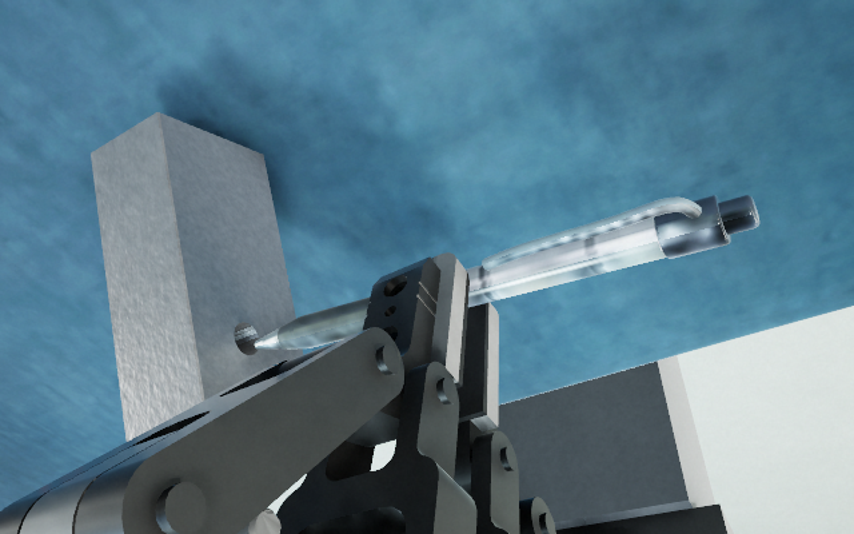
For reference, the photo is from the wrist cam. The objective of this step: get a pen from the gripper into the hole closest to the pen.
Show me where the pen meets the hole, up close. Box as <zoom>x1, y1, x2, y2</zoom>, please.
<zoom>210, 250, 360, 400</zoom>
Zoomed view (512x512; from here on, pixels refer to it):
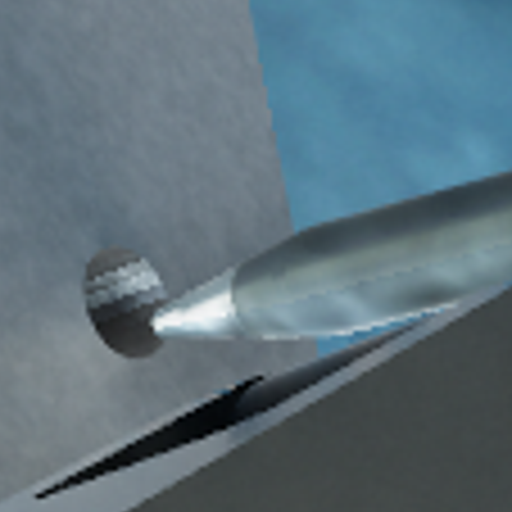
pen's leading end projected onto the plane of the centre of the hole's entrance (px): (153, 328)
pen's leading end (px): (164, 323)
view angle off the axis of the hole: 49.9 degrees
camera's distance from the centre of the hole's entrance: 20.8 cm
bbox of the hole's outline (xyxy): [83, 245, 168, 359]
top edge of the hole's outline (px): (106, 247)
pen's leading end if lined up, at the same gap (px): (137, 298)
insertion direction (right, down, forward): [-0.86, 0.33, 0.40]
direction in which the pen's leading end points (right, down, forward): [-0.82, 0.25, 0.52]
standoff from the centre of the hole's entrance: 1 mm
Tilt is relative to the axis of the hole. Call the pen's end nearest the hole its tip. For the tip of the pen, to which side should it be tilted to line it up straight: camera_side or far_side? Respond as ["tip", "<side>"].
["tip", "camera_side"]
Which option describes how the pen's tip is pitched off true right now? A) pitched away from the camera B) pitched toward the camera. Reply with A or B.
A
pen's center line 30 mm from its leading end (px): (408, 257)
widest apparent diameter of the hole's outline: 118 px
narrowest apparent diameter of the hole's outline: 79 px
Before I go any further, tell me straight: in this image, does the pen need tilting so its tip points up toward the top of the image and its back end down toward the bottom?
No
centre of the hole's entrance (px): (126, 302)
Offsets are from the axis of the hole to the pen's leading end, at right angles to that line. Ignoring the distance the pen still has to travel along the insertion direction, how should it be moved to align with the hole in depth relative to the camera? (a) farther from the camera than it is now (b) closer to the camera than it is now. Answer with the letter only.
b
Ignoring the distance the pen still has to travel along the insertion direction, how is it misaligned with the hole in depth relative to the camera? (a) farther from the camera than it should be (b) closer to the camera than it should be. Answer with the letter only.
a
